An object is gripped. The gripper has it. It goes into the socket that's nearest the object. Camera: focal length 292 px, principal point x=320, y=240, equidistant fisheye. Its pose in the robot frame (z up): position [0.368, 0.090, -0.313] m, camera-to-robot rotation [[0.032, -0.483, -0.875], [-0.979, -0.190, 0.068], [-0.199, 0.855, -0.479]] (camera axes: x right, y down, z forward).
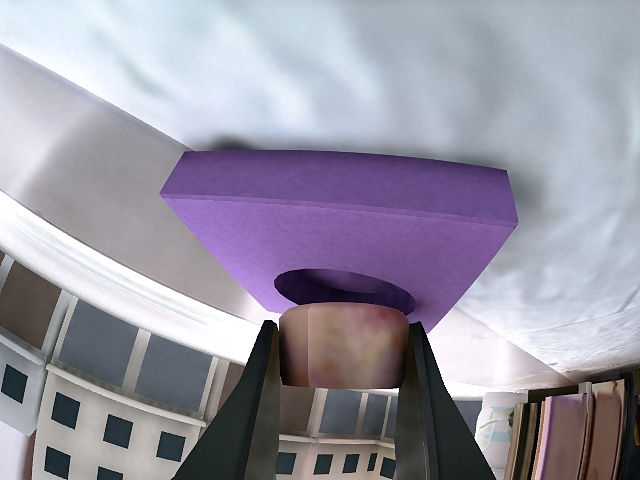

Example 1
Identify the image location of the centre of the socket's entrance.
x=344, y=300

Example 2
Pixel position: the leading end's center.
x=344, y=318

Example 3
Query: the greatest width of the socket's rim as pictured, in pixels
145 px

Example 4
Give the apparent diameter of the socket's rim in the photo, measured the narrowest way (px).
47 px

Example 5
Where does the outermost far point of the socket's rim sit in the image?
x=341, y=317

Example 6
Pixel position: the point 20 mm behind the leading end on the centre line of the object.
x=342, y=364

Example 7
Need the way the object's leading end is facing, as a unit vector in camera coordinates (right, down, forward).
[0.05, -0.88, 0.47]

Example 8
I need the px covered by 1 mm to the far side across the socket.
0.8

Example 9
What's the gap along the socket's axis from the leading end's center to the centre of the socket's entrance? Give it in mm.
5.1 mm

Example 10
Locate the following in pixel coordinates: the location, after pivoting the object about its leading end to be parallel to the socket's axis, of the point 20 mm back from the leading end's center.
x=335, y=364

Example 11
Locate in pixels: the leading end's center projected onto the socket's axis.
x=341, y=311

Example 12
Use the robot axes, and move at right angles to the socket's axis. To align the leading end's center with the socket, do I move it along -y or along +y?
+y

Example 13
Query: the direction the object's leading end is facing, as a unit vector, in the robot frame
[0.01, 0.15, -0.99]

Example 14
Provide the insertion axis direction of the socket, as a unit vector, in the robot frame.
[0.00, 0.00, -1.00]

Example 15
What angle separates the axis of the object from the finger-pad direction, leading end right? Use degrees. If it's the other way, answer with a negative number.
0

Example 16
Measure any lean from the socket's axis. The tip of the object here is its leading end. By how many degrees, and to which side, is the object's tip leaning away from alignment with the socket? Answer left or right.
8 degrees, left

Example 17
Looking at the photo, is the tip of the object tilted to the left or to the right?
To the left.

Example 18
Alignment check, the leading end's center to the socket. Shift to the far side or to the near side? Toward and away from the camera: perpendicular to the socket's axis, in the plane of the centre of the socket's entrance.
Near side

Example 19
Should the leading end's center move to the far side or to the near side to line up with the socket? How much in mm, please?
Near side, 10.5 mm

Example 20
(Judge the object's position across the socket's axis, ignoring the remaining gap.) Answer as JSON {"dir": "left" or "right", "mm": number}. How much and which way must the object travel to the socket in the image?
{"dir": "left", "mm": 1.4}

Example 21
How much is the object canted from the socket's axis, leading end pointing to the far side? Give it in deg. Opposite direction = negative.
-1
